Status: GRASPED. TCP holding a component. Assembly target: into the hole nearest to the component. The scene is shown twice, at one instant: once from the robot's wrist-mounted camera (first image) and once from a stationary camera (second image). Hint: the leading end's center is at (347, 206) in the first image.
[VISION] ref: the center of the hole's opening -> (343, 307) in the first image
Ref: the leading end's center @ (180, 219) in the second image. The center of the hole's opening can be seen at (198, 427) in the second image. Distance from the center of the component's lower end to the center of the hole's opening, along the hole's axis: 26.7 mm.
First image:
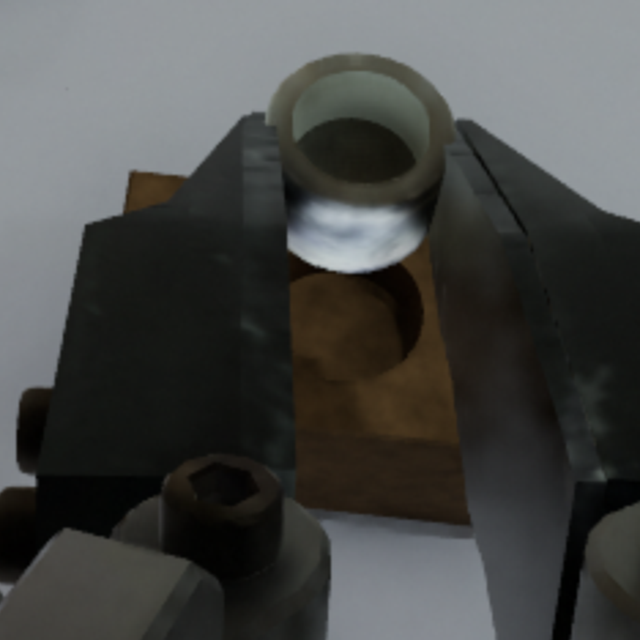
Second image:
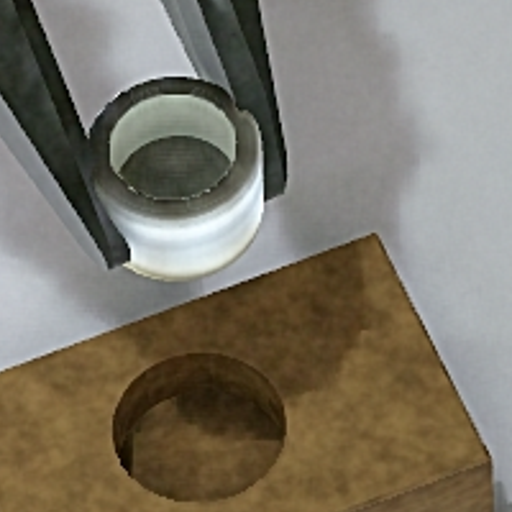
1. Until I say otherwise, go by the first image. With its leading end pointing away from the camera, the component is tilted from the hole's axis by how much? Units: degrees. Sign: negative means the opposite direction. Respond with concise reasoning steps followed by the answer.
If it were straight, the component would be seen about 32° from end-on
It's seen about 33° from end-on
Its rear end leans 33 - 32 = 1° further from the camera, so its leading end points nearer to the camera
Answer: -1
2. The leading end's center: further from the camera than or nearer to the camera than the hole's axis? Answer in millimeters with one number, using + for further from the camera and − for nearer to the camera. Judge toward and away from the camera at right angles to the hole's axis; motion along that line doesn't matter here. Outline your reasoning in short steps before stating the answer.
The first image: leading end at (347, 206), hole at (343, 307)
The second image: leading end at (180, 219), hole at (198, 427)
Let g be the gap along the axis, d the offset away from the first image's camera, and s the offset to the right in the first image
s ≈ -1.5 mm
In the first image it looks 8.3 mm out along the axis: 0.48 g + 0.88 d + 0.01 s = 8.3
In the second image it looks 18.2 mm out along the axis: 0.5 g - 0.85 d - 0.14 s = 18.2
Solving: g = 27.0 mm, d = -5.3 mm
Answer: -5.3
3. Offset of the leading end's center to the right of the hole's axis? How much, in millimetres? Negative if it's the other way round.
-1.5
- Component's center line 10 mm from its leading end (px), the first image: (359, 138)
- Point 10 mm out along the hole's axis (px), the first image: (354, 257)
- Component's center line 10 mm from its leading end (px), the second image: (173, 156)
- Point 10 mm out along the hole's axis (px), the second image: (191, 371)
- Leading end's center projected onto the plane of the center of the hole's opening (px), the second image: (199, 375)
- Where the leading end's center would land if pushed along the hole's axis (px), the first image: (318, 351)
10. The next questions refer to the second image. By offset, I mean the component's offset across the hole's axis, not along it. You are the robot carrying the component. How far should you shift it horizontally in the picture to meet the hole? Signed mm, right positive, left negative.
-0.7 mm
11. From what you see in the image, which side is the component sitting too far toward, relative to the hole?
The right
